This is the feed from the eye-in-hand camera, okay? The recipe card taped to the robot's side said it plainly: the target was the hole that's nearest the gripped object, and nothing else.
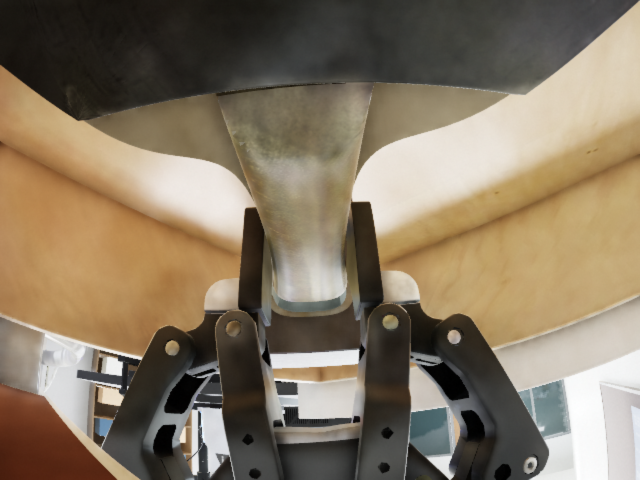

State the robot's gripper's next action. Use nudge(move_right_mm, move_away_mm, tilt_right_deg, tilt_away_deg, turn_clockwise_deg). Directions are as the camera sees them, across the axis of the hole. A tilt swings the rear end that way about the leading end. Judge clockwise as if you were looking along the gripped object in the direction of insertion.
nudge(-0.2, -0.2, 1, 1, 0)
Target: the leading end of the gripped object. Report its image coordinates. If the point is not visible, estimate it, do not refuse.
(309, 280)
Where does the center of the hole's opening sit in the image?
(308, 287)
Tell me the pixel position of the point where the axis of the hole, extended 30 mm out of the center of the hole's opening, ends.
(307, 258)
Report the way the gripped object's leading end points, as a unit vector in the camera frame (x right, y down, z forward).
[-0.01, 0.50, 0.87]
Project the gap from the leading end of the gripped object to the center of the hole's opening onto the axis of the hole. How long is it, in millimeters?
8.0 mm
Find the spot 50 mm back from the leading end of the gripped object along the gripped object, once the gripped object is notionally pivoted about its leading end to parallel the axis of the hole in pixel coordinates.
(307, 216)
